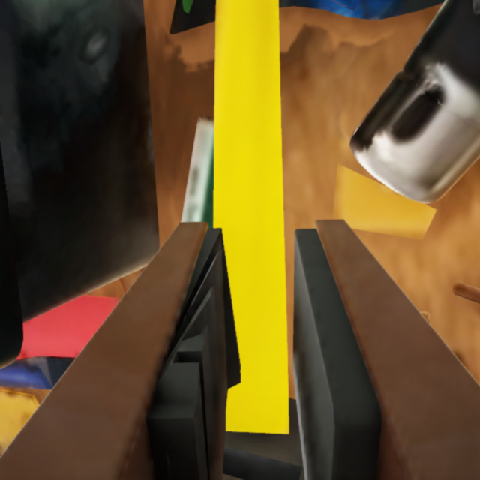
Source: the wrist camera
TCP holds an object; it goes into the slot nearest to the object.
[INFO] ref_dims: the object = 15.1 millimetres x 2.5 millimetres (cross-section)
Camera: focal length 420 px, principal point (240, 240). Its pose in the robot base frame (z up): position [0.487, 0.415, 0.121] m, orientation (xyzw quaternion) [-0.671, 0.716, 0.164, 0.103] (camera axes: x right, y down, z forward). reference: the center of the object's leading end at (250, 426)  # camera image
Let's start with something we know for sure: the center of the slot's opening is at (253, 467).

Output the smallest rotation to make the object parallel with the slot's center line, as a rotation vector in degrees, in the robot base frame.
[-2, -1, 5]
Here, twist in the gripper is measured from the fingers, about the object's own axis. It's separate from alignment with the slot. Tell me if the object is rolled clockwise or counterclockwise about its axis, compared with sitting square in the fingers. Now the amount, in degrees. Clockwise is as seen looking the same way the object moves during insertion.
Clockwise, 1°
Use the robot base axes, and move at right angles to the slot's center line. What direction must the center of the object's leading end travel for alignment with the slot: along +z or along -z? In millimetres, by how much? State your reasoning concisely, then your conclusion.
Move right ≈ -0.4 mm, along [0.04, -0.91, -0.41]
Move to the far side ≈ -3.4 mm, along [0.35, 0.40, -0.85]
z: -0.4 × -0.41 + -3.4 × -0.85 = 3.1 mm
Answer: +z, 3.1 mm
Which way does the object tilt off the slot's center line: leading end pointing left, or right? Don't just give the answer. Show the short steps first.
Leading end at (250, 426)
50 mm back along its center line: (249, 183)
If it were straight, that would be at (220, 184)
The difference has a component of 29.5 px right
At about 6.83 px/mm, that's 29.5 / 6.83 = 4.3 mm
Its tail end leans asin(4.3 / 50) = 5° that way, so its leading end points left
Answer: Left
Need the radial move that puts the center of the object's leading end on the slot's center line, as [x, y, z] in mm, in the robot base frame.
[-1.2, -1.0, 3.0]
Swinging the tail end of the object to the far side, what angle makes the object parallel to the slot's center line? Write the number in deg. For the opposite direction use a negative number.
1
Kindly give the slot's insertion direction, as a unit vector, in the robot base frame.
[-0.93, 0.11, -0.34]
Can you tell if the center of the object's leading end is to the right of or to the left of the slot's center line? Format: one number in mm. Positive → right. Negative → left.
0.4
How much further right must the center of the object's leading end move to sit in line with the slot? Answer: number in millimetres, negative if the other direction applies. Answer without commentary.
-0.4
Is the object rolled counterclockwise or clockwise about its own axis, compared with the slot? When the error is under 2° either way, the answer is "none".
Counterclockwise
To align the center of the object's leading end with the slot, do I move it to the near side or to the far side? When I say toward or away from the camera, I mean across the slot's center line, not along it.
Near side
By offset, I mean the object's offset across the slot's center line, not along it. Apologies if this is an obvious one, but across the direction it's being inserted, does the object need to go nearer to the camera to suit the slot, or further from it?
nearer
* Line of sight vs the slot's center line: 37°
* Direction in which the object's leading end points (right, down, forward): [0.01, 0.90, 0.43]
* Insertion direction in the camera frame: [0.10, 0.90, 0.42]
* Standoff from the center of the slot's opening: 7.3 mm
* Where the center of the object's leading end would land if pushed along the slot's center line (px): (253, 452)
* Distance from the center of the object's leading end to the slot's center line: 3.4 mm
